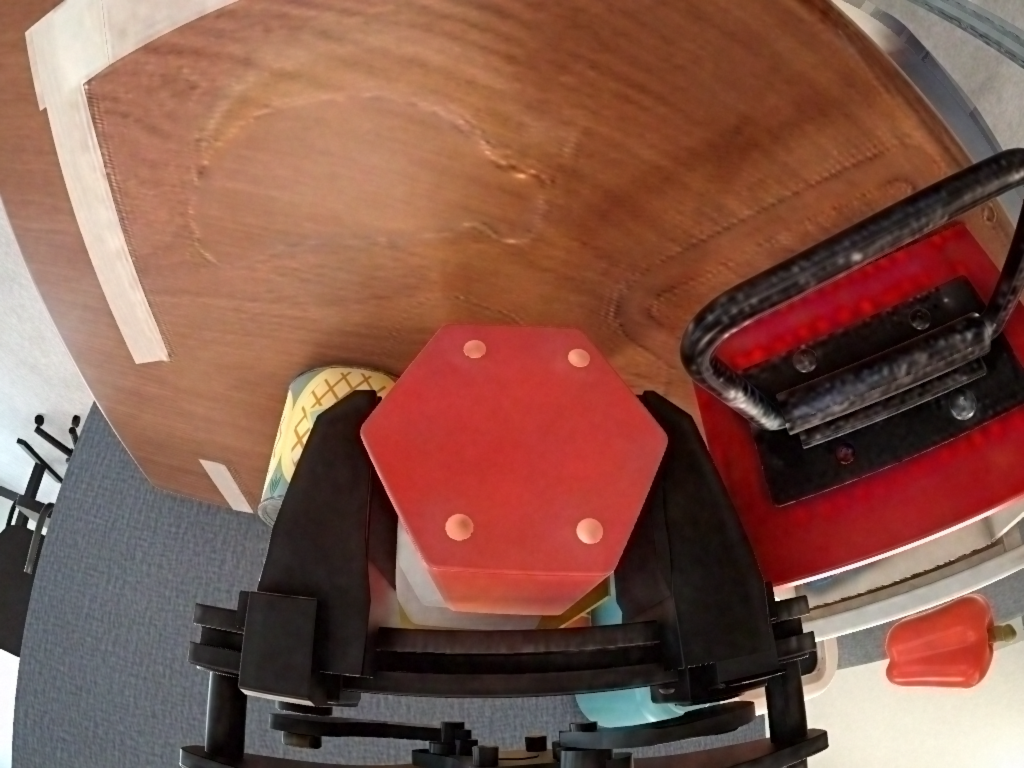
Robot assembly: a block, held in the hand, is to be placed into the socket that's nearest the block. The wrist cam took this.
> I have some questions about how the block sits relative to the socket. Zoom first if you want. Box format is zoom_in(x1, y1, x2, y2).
zoom_in(290, 248, 810, 768)
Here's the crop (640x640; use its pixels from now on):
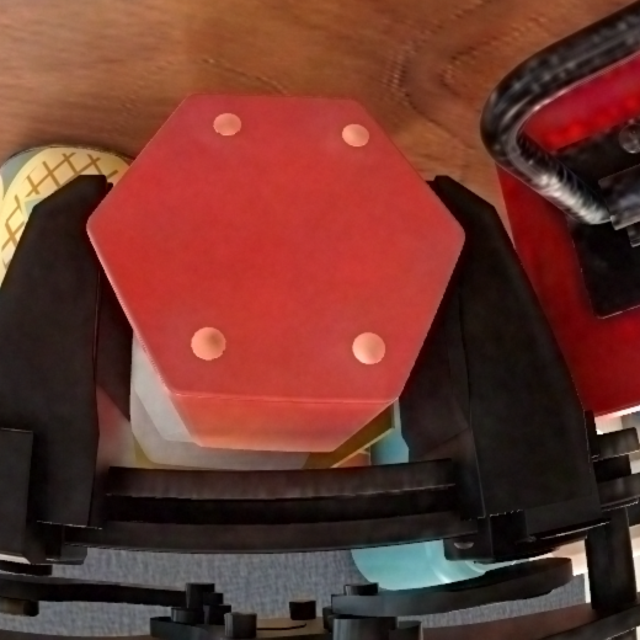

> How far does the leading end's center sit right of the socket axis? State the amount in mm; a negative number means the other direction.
9

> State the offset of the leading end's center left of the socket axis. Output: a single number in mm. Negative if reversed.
-9

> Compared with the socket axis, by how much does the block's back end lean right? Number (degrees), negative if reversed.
9.5

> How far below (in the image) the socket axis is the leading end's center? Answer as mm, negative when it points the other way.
0

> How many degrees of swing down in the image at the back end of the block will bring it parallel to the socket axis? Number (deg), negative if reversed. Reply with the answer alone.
13.0

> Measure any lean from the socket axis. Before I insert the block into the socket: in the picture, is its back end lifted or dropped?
Lifted
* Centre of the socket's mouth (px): (220, 342)
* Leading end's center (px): (264, 341)
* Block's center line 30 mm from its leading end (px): (275, 267)

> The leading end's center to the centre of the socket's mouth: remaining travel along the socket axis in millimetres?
Unclear from nearly end-on: roughly 4 to 16 mm. A side view would help.
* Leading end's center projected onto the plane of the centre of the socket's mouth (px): (270, 344)
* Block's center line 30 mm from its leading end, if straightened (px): (231, 322)
